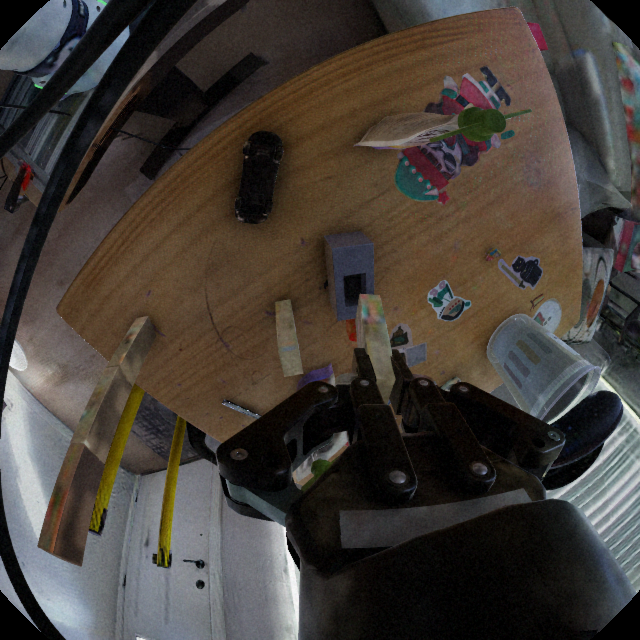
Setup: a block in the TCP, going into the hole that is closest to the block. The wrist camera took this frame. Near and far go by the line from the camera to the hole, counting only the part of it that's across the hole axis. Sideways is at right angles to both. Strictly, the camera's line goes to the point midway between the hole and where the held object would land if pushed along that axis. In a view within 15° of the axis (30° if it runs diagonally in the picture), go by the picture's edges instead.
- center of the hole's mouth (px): (355, 290)
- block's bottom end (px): (367, 308)
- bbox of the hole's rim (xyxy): [343, 272, 366, 307]
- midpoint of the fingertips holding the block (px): (373, 363)
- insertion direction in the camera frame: [-0.16, -0.53, 0.83]
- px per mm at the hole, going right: 1.2
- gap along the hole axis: 30.8 mm
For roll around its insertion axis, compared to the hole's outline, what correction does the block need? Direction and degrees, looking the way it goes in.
Counterclockwise 8°
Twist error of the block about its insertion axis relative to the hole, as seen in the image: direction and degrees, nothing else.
clockwise 8°
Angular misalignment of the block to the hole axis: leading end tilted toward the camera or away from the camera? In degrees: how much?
0 degrees
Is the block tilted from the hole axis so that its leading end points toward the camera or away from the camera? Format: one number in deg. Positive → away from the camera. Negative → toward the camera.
0
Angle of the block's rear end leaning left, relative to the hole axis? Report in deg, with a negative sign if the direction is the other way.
13
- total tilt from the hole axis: 13 degrees
